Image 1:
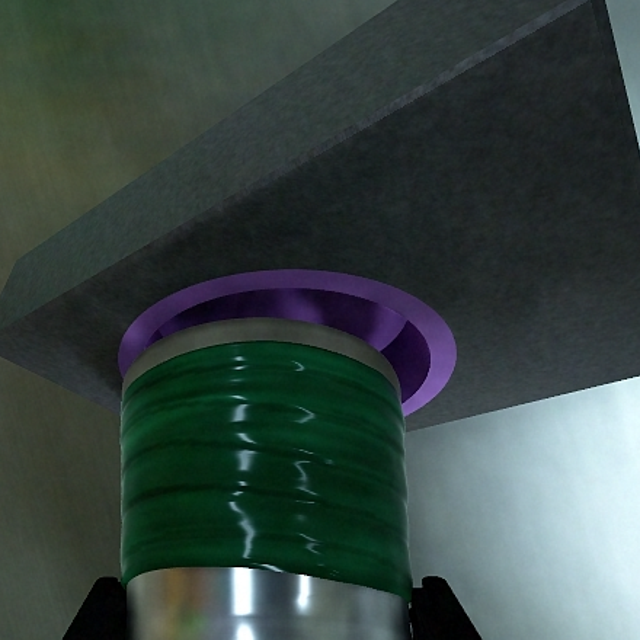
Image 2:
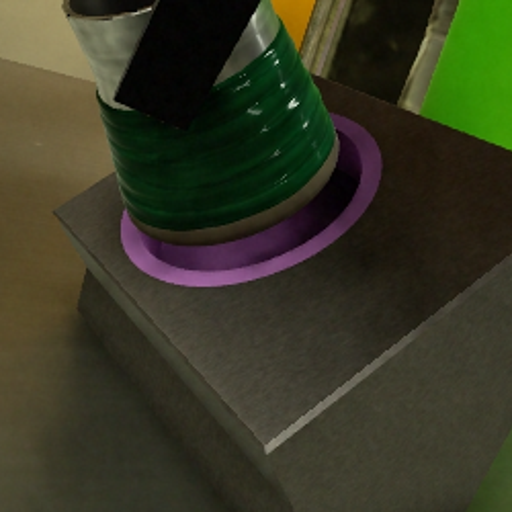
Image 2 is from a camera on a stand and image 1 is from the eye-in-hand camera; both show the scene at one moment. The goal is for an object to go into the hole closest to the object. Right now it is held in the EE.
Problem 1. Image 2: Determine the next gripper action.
Move the object 2.2 mm to the right and 5.7 mm toward the viewer. Then slide it straight in.
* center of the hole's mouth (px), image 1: (282, 376)
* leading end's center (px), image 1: (258, 396)
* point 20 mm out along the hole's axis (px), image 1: (288, 479)
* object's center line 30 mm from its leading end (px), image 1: (262, 568)
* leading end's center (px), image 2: (229, 171)
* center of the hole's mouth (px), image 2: (244, 188)
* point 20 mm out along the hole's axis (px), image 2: (220, 122)
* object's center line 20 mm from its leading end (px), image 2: (205, 105)
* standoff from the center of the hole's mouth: 2.7 mm
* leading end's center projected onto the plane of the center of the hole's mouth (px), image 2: (232, 179)
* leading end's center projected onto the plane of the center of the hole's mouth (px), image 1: (258, 384)
